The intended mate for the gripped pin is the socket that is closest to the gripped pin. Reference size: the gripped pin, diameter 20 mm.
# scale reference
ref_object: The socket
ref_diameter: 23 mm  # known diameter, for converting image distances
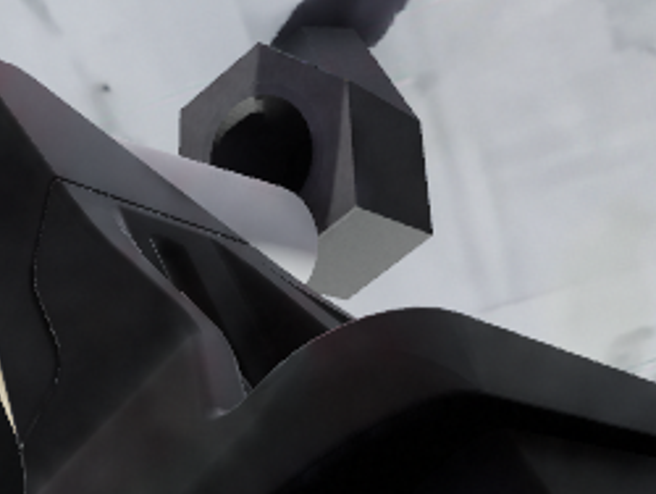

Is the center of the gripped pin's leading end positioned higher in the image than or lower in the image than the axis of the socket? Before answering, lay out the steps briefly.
Leading end at [268, 243], socket at [259, 153]
Gap along the axis ≈ 3.2 mm
Pushed straight in, it lands at [277, 245]
Its miss has a component of 81.4 px toward the bottom of the picture
Scale that way ≈ 5.53 px/mm
Offset = 81.4 / 5.53 = 14.7 mm
Final answer: Lower
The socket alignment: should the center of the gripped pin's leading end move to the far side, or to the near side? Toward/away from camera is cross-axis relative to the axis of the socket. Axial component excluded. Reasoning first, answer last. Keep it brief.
Leading end at [268, 243], socket at [259, 153]
Gap along the axis ≈ 3.2 mm
Pushed straight in, it lands at [277, 245]
Its miss has a component of 41.2 px to the near side
Scale that way ≈ 4.59 px/mm
Offset = 41.2 / 4.59 = 9.0 mm
Final answer: Far side
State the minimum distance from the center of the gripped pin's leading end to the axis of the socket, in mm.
17.2 mm
